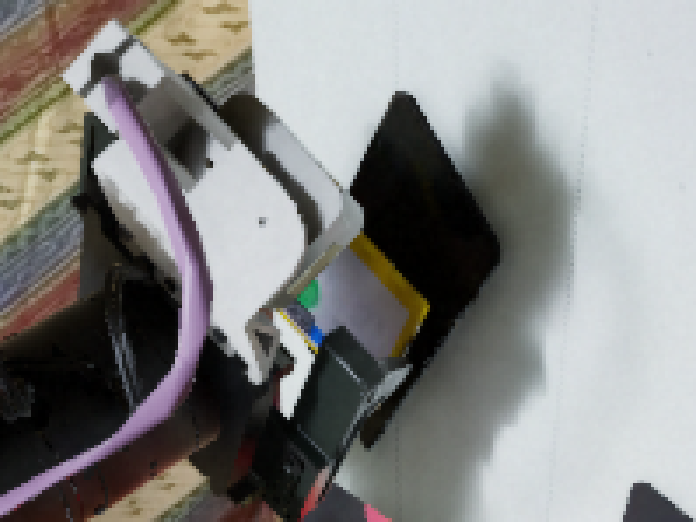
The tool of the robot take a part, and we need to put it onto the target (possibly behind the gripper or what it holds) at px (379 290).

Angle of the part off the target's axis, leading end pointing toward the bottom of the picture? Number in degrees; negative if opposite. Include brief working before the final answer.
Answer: Leading end at (347, 300)
10 mm back along its center line: (329, 311)
If it were straight, that would be at (326, 306)
The difference has a component of 6.2 px toward the bottom of the picture
At about 2.69 px/mm, that's 6.2 / 2.69 = 2.3 mm
Its rear end leans asin(2.3 / 10) = 13° that way, so its leading end points toward the top of the picture
Answer: -13

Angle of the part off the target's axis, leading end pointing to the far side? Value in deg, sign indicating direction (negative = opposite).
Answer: +2

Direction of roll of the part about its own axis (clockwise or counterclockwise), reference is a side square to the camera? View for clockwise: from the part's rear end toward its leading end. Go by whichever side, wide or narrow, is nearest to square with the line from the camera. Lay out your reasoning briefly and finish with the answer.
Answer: Across its leading end, its midline runs from (290, 238) to (403, 361)
Square to the camera, that would run from (299, 225) to (393, 371)
So it's rolled about 19° counterclockwise
Answer: Counterclockwise
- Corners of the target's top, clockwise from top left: (396, 80), (501, 256), (367, 453), (285, 317)
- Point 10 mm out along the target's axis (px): (359, 296)
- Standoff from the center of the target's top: 12.6 mm
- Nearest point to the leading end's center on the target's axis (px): (354, 297)
